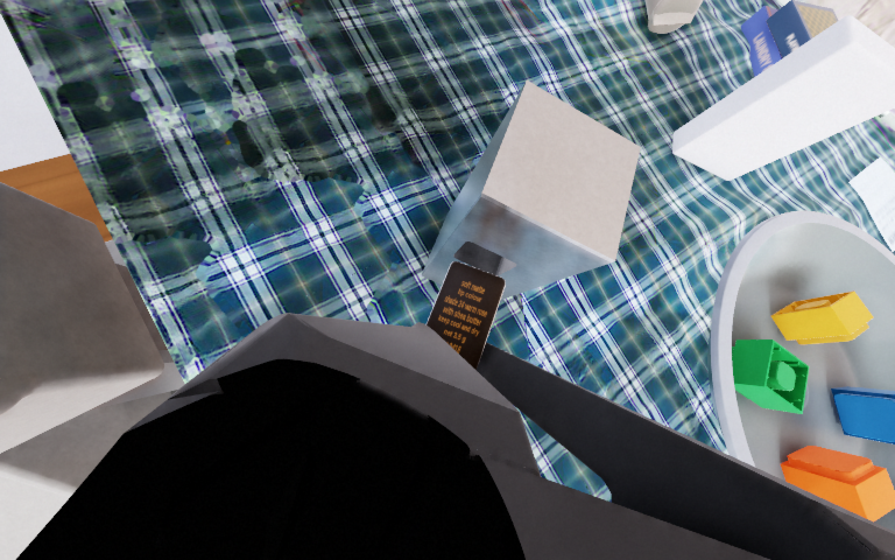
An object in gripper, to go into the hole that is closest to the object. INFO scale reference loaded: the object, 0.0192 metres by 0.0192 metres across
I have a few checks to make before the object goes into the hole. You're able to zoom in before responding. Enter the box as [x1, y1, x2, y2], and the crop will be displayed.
[410, 180, 610, 380]
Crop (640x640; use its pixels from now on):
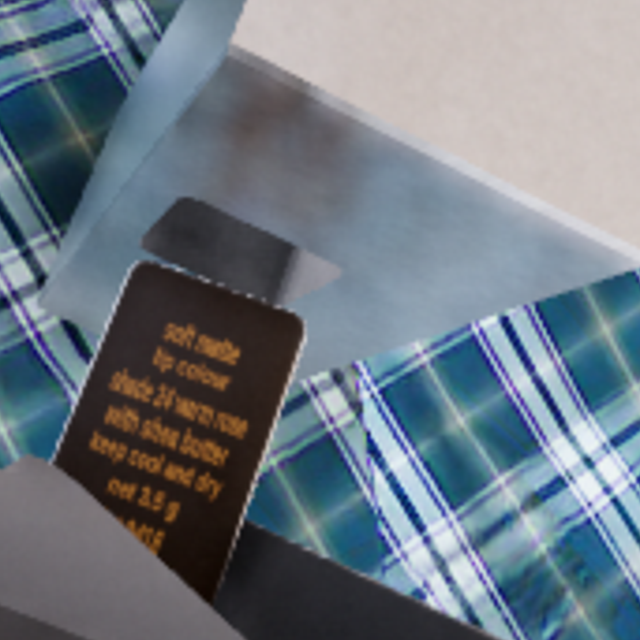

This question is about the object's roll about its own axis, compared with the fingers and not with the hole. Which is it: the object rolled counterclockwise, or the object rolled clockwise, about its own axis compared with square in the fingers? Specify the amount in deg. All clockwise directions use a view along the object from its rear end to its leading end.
Counterclockwise, 15°

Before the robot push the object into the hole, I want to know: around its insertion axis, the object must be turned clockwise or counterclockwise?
Clockwise

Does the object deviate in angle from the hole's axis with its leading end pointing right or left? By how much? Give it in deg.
0°

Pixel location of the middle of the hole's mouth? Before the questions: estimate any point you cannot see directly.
[234, 257]

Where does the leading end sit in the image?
[215, 307]

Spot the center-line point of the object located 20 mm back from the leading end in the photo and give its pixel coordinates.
[151, 477]

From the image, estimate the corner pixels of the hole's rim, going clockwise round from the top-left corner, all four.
[183, 192], [350, 271], [274, 311], [133, 245]

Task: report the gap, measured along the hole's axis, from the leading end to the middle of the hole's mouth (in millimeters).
7.9 mm

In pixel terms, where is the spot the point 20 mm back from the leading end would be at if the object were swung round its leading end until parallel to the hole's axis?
[152, 477]

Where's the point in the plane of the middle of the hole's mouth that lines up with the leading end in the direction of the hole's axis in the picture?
[238, 245]

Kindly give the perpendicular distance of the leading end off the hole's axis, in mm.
3.7 mm
